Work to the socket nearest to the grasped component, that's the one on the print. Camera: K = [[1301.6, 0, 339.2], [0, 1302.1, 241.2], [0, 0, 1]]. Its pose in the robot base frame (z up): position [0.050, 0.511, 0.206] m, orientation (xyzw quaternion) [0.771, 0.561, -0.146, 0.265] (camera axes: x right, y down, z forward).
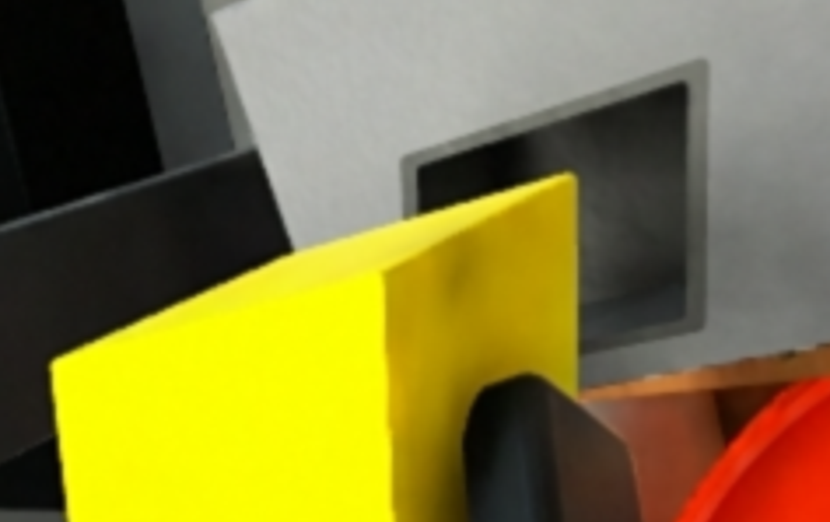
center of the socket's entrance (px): [545, 239]
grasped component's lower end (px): [426, 339]
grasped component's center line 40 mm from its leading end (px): [214, 477]
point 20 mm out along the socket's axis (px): [479, 279]
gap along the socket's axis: 32.8 mm
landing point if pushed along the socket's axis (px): [540, 264]
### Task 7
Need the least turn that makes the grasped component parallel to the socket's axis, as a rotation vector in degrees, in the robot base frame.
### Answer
[0, 0, 0]
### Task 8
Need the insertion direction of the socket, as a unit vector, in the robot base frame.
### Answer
[0.00, 0.00, -1.00]
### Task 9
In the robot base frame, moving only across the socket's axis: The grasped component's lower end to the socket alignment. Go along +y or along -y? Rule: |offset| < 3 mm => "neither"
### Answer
neither
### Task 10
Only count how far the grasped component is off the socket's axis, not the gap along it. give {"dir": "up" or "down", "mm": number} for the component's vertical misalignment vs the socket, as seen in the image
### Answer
{"dir": "down", "mm": 3.6}
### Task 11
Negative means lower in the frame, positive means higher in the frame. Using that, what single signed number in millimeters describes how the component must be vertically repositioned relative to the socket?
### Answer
+3.6 mm
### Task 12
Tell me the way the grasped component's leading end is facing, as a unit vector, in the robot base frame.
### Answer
[0.00, 0.00, -1.00]
